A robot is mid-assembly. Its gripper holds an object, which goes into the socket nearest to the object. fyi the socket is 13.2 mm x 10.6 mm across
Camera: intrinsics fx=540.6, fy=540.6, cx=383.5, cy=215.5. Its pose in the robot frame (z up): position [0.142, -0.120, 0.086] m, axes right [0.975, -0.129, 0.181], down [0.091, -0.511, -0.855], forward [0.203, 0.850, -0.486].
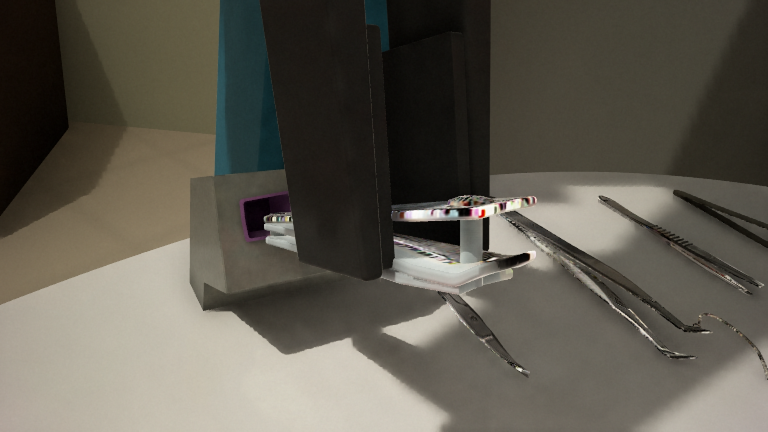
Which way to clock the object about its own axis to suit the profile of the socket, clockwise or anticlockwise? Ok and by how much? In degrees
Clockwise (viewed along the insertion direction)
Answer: Anticlockwise, 3°

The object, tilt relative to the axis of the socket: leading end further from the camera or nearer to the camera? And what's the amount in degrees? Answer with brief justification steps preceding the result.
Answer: Leading end at (273, 226)
50 mm back along its center line: (393, 239)
If it were straight, that would be at (372, 239)
The difference has a component of 21.9 px further from the camera
At about 4.41 px/mm, that's 21.9 / 4.41 = 5.0 mm
Its rear end leans asin(5.0 / 50) = 6° that way, so its leading end points nearer to the camera
So: Nearer, 6°

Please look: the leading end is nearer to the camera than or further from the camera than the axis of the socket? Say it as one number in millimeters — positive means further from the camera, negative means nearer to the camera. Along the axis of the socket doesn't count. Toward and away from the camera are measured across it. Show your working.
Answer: Leading end at (273, 226), socket at (268, 215)
Gap along the axis ≈ 2.7 mm
Pushed straight in, it lands at (270, 226)
Its miss has a component of 2.3 px further from the camera
Scale that way ≈ 3.54 px/mm
Offset = 2.3 / 3.54 = 0.6 mm
So: 0.6

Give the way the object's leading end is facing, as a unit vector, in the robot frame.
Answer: [-0.45, 0.76, -0.46]

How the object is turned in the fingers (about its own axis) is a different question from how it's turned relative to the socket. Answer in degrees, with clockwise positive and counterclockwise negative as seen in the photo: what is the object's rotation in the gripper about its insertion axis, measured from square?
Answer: +2°

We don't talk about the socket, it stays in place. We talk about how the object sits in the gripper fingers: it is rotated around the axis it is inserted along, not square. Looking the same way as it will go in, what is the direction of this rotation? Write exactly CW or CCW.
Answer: CW

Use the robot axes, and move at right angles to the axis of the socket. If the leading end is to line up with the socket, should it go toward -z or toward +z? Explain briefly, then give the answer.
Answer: Move toward the bottom of the picture ≈ -2.8 mm, along [-0.02, -0.52, -0.85]
Move further from the camera ≈ -0.6 mm, along [0.93, 0.30, -0.20]
z: -2.8 × -0.85 + -0.6 × -0.2 = 2.5 mm
So: +z

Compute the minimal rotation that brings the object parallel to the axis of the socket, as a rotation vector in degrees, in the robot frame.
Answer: [0, -3, -5]
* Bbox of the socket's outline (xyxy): [242, 193, 293, 238]
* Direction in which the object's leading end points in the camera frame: [-0.62, -0.03, 0.78]
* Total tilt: 6°
